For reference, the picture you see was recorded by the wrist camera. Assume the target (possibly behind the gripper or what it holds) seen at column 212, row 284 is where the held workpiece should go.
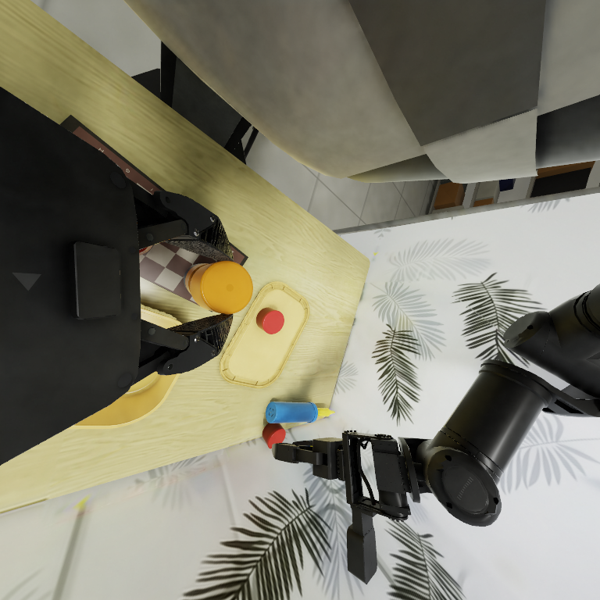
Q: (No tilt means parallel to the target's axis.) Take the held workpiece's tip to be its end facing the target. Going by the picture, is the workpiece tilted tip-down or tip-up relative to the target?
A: tip-down

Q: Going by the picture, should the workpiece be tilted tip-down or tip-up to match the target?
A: tip-up

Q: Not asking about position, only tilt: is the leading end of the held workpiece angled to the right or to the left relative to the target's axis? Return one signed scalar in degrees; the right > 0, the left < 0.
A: -7

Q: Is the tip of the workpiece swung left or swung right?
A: It's swung left.
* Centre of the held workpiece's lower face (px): (216, 287)
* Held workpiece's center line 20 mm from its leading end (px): (223, 287)
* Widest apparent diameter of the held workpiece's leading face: 49 px
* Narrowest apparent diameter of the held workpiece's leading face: 46 px
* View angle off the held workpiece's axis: 20 deg

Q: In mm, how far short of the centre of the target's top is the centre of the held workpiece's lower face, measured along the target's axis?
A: Hard to tell from nearly end-on: probably 15 to 43 mm. A side view would settle it.
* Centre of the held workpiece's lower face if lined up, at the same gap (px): (220, 288)
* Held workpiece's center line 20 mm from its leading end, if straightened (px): (221, 289)
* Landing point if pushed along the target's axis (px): (208, 284)
